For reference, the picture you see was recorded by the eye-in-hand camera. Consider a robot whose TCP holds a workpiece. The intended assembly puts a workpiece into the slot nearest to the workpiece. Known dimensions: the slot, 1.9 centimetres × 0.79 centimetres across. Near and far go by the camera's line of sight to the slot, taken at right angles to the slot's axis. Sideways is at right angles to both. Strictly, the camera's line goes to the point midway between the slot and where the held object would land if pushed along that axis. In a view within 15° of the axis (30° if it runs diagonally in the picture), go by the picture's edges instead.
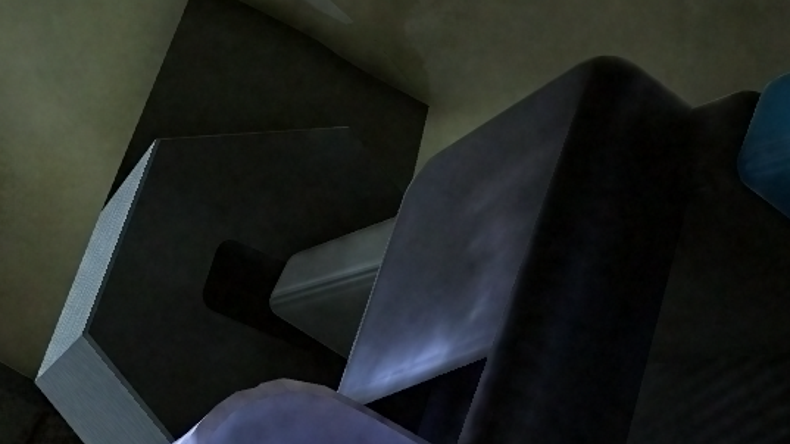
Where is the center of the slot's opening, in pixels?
(295, 305)
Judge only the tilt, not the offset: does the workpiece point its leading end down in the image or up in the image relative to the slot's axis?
up
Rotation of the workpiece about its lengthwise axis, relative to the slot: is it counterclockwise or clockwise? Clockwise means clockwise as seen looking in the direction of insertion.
clockwise
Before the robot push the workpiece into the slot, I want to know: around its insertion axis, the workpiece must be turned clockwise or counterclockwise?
Counterclockwise
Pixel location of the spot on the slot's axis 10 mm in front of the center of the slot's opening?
(335, 279)
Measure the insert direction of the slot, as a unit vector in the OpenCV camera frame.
[-0.36, 0.28, 0.89]
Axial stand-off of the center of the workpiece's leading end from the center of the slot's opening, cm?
0.18 cm
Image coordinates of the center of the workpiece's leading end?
(347, 325)
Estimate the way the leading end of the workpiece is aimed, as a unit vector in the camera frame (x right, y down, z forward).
[-0.40, 0.16, 0.90]
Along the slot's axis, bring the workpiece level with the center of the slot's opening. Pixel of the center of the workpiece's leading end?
(340, 329)
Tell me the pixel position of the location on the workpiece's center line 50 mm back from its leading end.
(711, 245)
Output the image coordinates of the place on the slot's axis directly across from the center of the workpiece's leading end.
(301, 301)
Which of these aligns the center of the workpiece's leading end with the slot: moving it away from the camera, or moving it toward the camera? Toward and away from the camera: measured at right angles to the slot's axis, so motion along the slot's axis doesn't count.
toward
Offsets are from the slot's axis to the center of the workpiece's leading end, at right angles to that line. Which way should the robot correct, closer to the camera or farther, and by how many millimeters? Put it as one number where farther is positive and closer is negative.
-3.1 mm
